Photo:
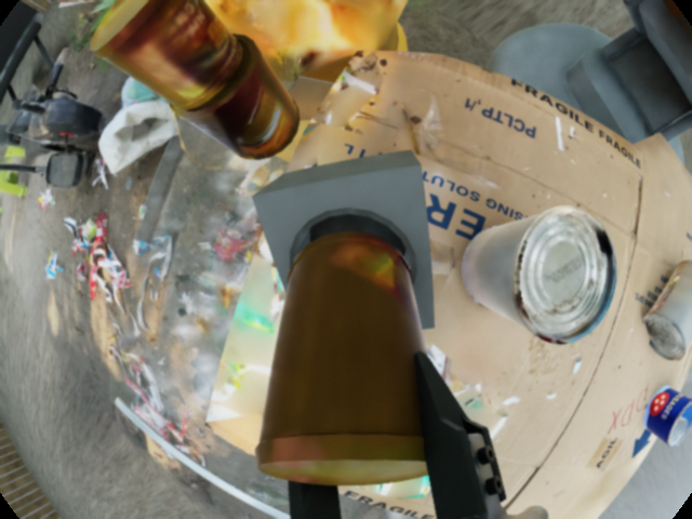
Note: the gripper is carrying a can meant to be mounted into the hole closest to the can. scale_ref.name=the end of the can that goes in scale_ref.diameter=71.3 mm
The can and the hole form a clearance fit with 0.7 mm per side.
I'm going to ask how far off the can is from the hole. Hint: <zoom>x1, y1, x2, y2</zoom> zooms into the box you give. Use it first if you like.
<zoom>150, 119, 550, 519</zoom>
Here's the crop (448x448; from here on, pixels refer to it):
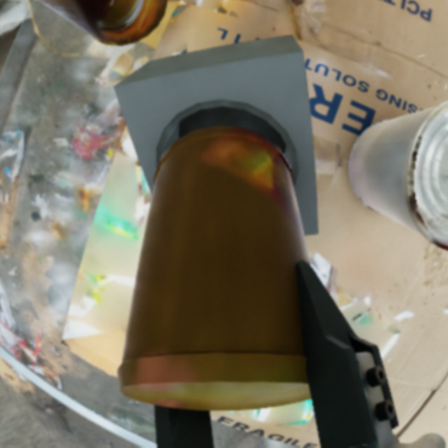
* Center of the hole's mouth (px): (226, 169)
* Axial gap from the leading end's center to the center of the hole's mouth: 12.1 mm
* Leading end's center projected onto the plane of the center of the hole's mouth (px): (226, 169)
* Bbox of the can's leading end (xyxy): [156, 125, 289, 224]
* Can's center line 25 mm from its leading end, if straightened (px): (217, 212)
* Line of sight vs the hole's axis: 32.3 degrees
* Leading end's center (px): (223, 181)
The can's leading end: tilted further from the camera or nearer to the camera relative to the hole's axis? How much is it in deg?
7.7 degrees nearer
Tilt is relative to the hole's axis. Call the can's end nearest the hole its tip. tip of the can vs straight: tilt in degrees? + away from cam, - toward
-7.7°
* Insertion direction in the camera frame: [0.13, -0.49, 0.86]
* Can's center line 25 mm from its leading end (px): (224, 218)
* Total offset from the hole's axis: 0.3 mm
